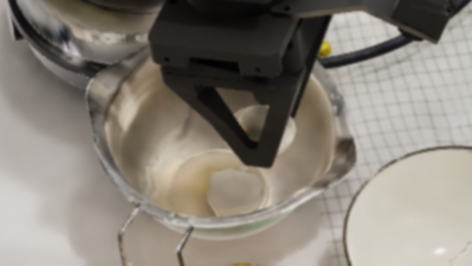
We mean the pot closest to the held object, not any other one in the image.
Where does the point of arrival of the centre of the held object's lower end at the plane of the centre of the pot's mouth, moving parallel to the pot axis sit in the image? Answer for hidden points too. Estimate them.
(260, 142)
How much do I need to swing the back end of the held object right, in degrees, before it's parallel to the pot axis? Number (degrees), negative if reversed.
4
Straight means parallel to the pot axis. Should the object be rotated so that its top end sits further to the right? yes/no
yes
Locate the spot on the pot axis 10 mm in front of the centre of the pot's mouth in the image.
(219, 111)
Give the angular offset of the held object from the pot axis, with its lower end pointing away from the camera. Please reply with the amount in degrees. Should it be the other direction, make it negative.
-10
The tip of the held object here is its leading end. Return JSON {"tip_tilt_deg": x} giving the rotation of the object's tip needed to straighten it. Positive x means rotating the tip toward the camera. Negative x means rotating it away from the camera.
{"tip_tilt_deg": -10}
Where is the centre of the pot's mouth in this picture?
(219, 124)
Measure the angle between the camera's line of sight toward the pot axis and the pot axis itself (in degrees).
37°
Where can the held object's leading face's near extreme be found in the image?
(260, 161)
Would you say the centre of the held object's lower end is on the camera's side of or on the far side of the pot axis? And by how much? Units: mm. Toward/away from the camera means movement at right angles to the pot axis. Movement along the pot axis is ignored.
Camera's side, 11.7 mm
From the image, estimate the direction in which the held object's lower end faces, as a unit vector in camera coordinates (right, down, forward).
[0.12, 0.76, 0.64]
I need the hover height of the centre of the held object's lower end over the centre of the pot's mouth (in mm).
3.9 mm
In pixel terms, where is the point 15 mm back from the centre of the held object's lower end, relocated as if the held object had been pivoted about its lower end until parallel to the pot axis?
(259, 119)
